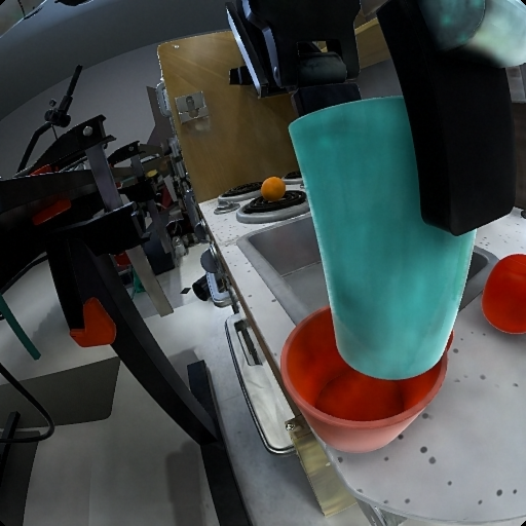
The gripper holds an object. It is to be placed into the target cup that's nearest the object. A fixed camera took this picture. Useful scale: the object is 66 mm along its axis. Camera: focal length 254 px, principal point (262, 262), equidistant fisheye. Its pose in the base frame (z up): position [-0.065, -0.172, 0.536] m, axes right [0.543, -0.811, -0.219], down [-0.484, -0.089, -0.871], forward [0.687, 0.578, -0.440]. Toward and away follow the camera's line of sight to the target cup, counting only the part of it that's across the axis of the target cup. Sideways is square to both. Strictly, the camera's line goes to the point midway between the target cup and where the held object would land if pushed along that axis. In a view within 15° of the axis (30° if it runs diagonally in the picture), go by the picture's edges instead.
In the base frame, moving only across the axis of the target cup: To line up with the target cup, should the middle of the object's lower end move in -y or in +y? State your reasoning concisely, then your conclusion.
Move right ≈ -8.6 mm, along [0.17, -0.99, 0.00]
Move away from the camera ≈ -1.5 mm, along [0.99, 0.17, 0.00]
y: -8.6 × -0.99 + -1.5 × 0.17 = 8.3 mm
So: +y
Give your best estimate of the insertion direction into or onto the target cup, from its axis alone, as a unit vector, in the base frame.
[0.00, 0.00, -1.00]
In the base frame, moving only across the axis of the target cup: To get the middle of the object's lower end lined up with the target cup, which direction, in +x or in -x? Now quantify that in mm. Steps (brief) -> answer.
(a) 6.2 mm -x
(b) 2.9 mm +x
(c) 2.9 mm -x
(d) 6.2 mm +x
Move right ≈ -8.6 mm, along [0.17, -0.99, 0.00]
Move away from the camera ≈ -1.5 mm, along [0.99, 0.17, 0.00]
x: -8.6 × 0.17 + -1.5 × 0.99 = -2.9 mm
So: c
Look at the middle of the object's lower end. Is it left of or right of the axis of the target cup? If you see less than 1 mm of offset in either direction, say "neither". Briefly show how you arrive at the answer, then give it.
Bottom at (391, 339), target cup at (364, 349)
Gap along the axis ≈ 3.8 mm
Pushed straight in, it lands at (389, 347)
Its miss has a component of 24.8 px right
Scale that way ≈ 2.88 px/mm
Offset = 24.8 / 2.88 = 8.6 mm
So: Right
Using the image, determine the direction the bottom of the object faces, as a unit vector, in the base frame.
[-0.10, -0.03, -0.99]
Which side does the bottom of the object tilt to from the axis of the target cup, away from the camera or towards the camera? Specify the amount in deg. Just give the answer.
6° towards
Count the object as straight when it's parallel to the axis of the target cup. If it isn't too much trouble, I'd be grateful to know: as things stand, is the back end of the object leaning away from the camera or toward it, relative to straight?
Away
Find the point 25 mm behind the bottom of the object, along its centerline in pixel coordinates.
(395, 269)
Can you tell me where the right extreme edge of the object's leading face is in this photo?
(444, 340)
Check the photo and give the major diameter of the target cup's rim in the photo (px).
156
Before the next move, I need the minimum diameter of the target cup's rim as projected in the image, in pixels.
120
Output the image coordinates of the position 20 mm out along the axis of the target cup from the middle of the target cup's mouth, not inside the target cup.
(366, 302)
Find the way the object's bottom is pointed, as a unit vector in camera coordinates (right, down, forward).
[0.19, 0.92, 0.35]
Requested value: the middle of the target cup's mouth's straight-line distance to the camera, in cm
8.9 cm
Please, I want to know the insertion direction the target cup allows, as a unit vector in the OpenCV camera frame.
[0.22, 0.87, 0.44]
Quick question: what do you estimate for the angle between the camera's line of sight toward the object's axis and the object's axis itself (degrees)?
50
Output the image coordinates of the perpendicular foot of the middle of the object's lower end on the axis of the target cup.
(365, 341)
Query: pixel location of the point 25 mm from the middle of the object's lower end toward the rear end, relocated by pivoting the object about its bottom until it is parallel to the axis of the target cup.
(397, 274)
